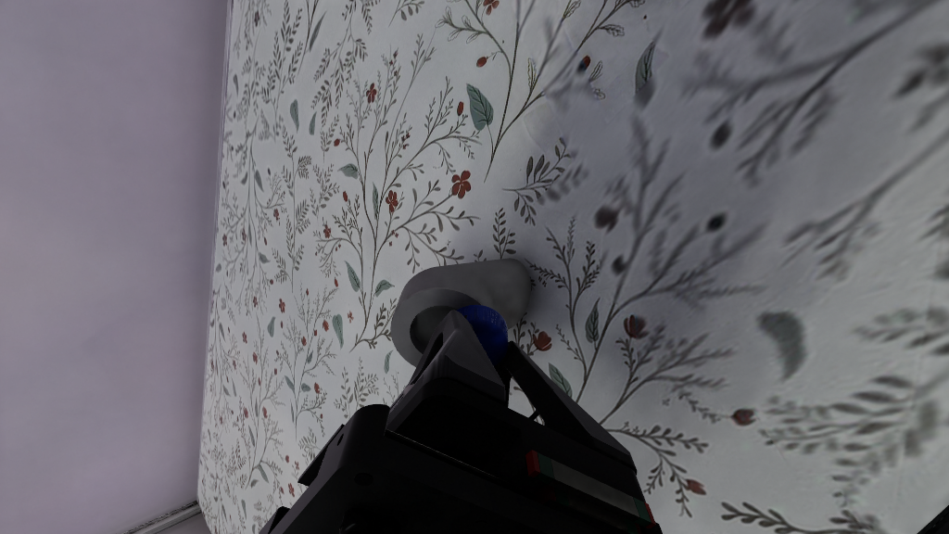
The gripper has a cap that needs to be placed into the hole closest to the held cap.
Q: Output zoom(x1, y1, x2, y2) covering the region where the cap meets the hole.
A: zoom(380, 210, 630, 460)
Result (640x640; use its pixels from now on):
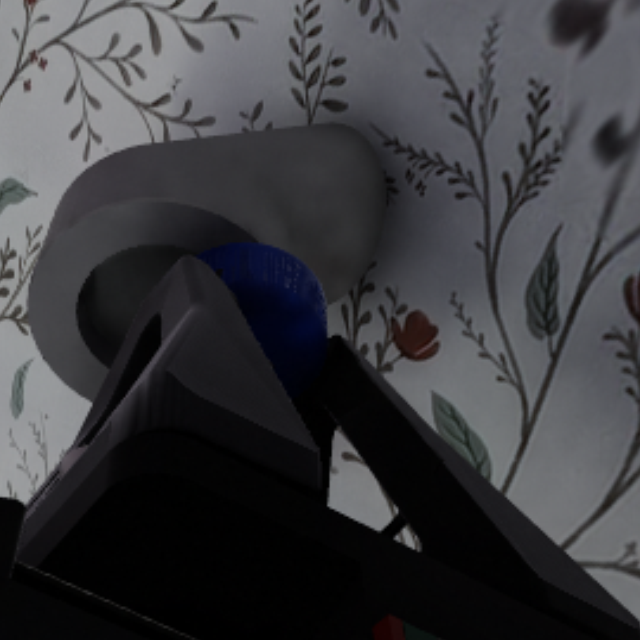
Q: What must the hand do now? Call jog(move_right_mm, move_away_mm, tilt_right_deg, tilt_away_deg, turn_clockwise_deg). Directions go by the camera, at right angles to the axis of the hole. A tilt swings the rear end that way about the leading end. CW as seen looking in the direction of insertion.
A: jog(-15.7, 4.7, -1, -4, 0)
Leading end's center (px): (245, 309)
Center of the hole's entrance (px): (160, 317)
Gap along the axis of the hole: 1.8 mm
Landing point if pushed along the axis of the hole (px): (245, 303)
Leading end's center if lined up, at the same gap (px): (159, 323)
